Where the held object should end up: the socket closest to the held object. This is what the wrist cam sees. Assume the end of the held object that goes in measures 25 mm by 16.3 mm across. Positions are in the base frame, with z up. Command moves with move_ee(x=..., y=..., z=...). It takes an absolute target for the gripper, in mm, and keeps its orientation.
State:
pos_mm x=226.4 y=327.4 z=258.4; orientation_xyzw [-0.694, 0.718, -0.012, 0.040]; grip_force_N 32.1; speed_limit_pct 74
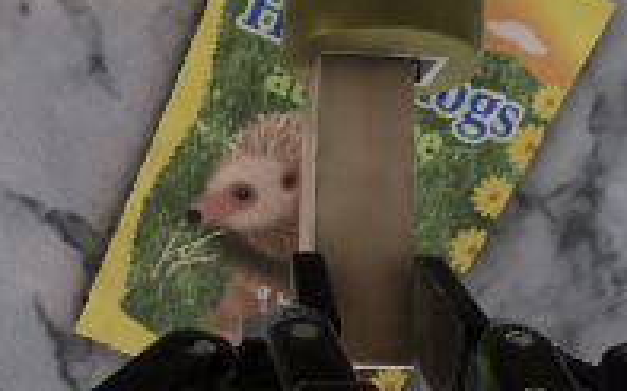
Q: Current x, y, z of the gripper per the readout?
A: x=226.4 y=327.4 z=258.4
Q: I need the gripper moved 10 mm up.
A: move_ee(x=226.4, y=327.4, z=268.4)
